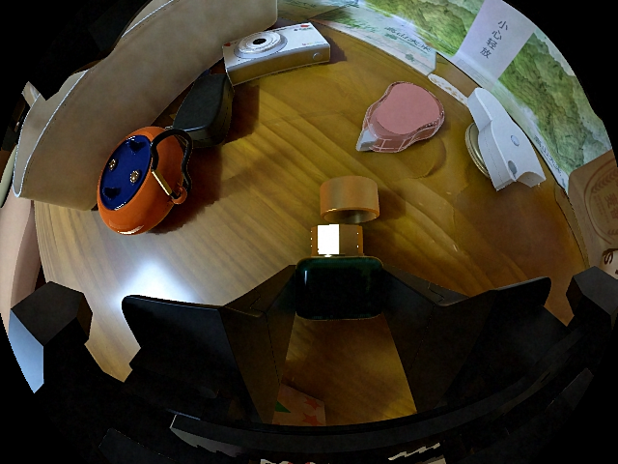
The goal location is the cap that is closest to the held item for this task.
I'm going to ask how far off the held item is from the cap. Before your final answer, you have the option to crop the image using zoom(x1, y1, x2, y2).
zoom(260, 190, 430, 360)
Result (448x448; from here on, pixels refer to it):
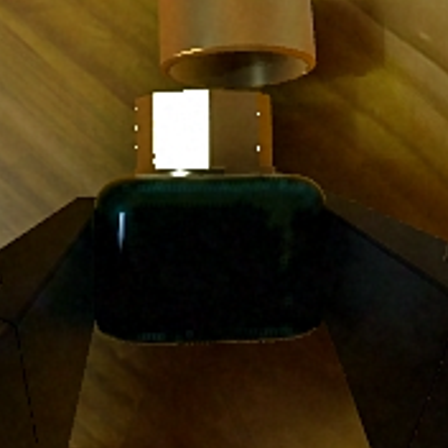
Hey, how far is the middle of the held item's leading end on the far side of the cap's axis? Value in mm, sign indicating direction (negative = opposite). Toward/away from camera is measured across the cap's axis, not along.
-2.4
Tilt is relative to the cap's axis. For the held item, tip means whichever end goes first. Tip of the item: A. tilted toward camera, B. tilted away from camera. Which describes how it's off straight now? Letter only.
A
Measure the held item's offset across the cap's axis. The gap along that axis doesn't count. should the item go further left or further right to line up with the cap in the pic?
further right
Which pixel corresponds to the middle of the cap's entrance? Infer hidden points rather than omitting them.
(238, 70)
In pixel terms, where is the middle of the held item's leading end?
(203, 95)
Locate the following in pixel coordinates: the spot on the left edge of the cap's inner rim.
(168, 73)
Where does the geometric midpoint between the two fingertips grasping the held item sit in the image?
(192, 222)
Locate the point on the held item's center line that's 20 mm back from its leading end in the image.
(204, 202)
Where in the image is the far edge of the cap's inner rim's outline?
(236, 86)
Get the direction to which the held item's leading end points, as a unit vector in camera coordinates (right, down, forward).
[0.00, -0.99, 0.10]
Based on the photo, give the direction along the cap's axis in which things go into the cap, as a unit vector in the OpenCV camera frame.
[0.00, -0.98, 0.19]
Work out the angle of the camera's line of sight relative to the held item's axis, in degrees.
83
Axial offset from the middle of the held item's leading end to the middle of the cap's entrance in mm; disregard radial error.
5.2 mm
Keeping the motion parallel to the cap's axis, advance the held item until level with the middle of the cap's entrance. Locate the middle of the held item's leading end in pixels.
(202, 68)
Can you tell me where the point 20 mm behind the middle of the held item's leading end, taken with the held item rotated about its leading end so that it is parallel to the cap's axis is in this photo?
(205, 202)
